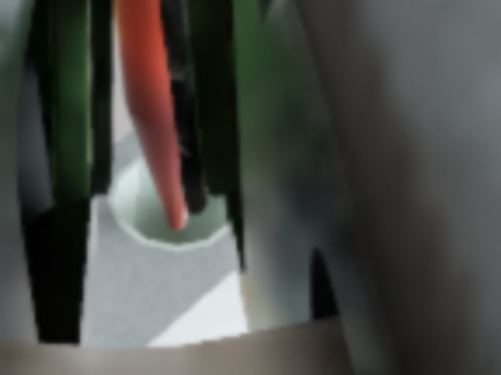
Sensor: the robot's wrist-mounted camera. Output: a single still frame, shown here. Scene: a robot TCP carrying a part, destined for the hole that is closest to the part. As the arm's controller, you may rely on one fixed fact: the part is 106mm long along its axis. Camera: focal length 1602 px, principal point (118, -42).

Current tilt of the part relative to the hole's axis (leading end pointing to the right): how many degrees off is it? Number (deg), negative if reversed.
+8
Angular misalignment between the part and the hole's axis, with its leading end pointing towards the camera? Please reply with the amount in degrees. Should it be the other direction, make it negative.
-4
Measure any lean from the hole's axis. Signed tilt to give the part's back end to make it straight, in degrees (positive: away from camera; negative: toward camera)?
+4°
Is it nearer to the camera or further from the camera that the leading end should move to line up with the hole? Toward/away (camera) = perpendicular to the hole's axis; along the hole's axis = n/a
Further
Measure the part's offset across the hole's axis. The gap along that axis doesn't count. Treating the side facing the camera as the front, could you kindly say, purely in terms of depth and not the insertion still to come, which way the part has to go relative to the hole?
Toward the back
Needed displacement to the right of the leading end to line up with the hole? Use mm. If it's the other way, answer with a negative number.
-0.7
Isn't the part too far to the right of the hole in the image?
Yes
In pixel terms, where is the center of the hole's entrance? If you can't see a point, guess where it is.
(173, 200)
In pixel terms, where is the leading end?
(177, 226)
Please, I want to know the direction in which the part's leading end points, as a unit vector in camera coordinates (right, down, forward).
[0.08, 0.75, 0.66]
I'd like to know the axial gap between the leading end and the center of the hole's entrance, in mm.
1.2 mm
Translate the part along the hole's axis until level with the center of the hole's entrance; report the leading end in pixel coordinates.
(175, 235)
